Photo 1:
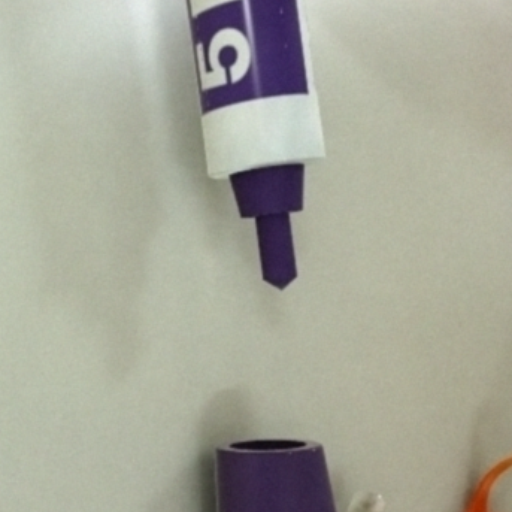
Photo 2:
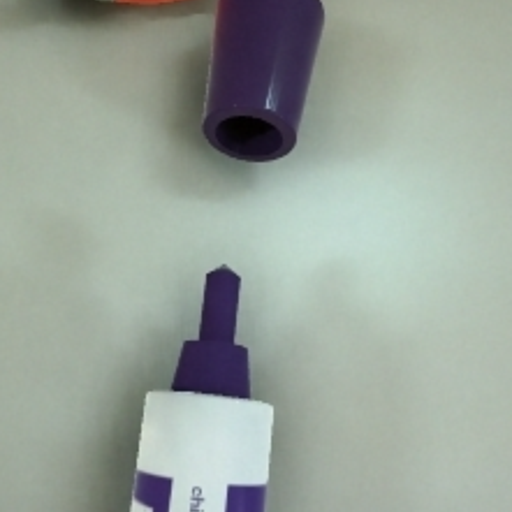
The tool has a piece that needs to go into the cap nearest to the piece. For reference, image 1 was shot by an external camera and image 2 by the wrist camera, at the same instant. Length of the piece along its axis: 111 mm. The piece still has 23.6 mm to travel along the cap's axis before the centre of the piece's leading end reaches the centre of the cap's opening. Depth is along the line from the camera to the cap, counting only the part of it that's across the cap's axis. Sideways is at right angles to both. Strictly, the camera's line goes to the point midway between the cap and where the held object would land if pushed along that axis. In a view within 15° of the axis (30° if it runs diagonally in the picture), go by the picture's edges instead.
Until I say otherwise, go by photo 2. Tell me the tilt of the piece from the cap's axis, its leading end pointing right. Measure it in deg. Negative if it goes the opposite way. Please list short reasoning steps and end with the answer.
Leading end at (224, 263)
30 mm back along its center line: (200, 484)
If it were straight, that would be at (185, 482)
The difference has a component of 15.6 px right
At about 7.78 px/mm, that's 15.6 / 7.78 = 2.0 mm
Its rear end leans asin(2.0 / 30) = 4° that way, so its leading end points left
=> -4

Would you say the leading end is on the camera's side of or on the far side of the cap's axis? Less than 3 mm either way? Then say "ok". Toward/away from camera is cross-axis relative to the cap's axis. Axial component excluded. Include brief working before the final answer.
Photo 2: leading end at (224, 263), cap at (248, 137)
Photo 1: leading end at (281, 290), cap at (267, 444)
Let g be the gap along the axis, d the offset away from photo 2's camera, and s the offset to the right in photo 2
s ≈ -0.2 mm
In photo 2 it looks 17.3 mm out along the axis: 0.84 g + 0.54 d = 17.3
In photo 1 it looks 4.8 mm across the axis (right is positive): -0.97 d - 0.25 s = 4.8
Solving: g = 23.7 mm, d = -4.9 mm
=> Camera's side
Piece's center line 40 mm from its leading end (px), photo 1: (248, 38)
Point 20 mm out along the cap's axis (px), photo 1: (251, 316)
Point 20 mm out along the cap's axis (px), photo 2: (228, 251)
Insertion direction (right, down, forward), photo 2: [0.17, -0.96, 0.23]
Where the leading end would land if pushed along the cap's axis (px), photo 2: (250, 119)
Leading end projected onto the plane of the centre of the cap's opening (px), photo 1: (301, 445)
